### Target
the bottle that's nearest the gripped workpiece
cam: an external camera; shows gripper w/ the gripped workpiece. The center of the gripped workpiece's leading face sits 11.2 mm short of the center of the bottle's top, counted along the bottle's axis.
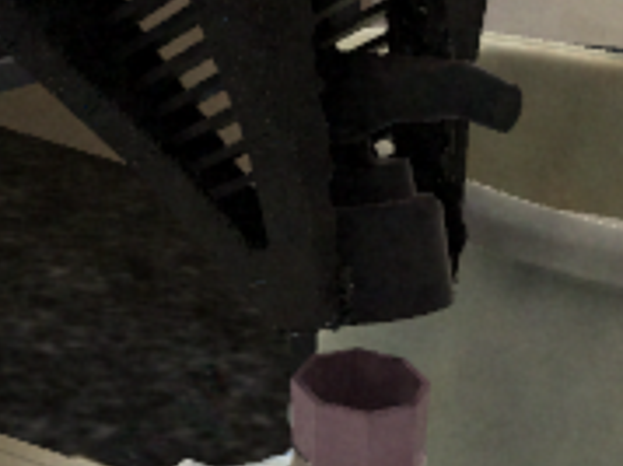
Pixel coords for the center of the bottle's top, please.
(362, 380)
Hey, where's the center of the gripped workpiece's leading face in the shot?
(372, 308)
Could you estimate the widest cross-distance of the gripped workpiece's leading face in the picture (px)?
168 px
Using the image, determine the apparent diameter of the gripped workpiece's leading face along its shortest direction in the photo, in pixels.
34 px
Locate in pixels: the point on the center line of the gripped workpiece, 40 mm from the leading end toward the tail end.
(333, 66)
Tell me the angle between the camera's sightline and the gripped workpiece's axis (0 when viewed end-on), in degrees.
79°
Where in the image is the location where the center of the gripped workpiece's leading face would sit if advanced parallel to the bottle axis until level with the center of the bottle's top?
(370, 362)
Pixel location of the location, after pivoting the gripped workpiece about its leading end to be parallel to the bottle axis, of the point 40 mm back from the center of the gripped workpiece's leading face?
(382, 76)
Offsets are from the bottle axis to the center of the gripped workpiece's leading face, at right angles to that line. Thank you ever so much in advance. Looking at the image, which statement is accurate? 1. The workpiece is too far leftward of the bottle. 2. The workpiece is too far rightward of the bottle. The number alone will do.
2
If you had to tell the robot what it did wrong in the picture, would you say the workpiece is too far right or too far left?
I'd say it's too far right.
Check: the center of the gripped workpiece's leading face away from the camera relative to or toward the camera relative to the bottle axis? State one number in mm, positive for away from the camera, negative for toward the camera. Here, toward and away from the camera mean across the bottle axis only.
7.0
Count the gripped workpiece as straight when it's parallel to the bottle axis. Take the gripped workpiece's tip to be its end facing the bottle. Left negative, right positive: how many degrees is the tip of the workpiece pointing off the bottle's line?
12°
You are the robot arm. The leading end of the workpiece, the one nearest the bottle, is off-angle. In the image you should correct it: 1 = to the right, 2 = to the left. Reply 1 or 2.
2
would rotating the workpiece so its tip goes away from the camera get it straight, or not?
yes
